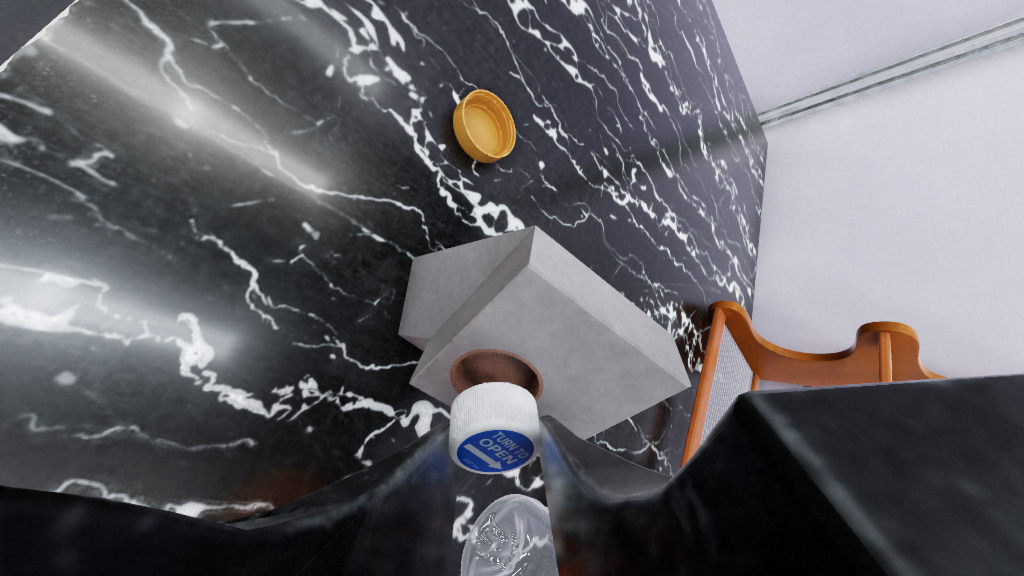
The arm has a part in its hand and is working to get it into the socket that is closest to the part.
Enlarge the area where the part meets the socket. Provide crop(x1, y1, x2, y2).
crop(430, 330, 580, 480)
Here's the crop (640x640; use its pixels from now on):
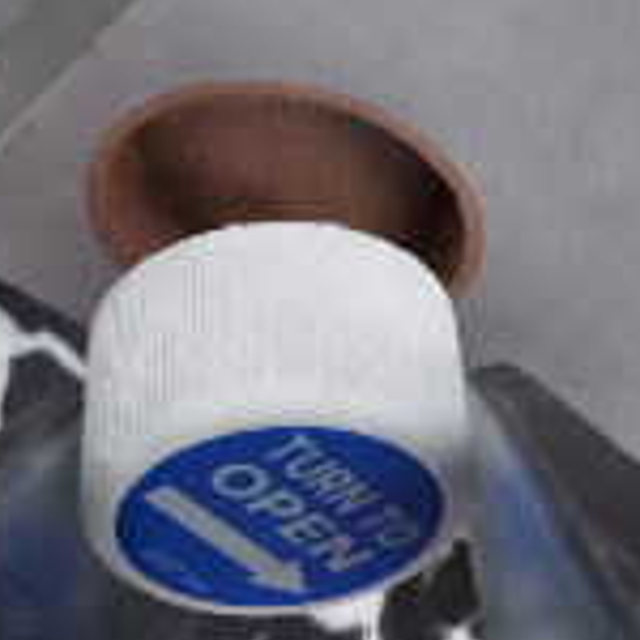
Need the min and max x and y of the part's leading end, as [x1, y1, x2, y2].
[89, 219, 454, 445]
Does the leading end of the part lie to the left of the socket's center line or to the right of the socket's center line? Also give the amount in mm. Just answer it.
1.2 mm right
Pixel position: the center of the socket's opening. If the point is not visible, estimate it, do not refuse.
(281, 224)
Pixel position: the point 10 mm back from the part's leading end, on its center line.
(277, 451)
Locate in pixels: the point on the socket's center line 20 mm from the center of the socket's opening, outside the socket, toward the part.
(236, 441)
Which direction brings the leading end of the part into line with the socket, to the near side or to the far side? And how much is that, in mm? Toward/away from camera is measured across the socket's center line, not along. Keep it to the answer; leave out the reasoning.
6.1 mm to the near side
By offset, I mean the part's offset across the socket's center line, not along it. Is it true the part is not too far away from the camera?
No
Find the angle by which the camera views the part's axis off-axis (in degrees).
54
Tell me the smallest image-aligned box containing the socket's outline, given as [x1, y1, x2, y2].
[101, 93, 466, 338]
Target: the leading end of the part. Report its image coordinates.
(273, 340)
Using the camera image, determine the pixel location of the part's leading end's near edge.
(296, 218)
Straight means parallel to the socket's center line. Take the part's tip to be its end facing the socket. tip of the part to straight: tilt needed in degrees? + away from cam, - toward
-2°
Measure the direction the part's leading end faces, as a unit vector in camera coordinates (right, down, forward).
[-0.08, -0.57, 0.82]
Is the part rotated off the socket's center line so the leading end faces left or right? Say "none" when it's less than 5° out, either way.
left
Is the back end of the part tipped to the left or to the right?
right
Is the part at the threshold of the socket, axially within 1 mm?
no
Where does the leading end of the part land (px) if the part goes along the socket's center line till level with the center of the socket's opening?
(286, 271)
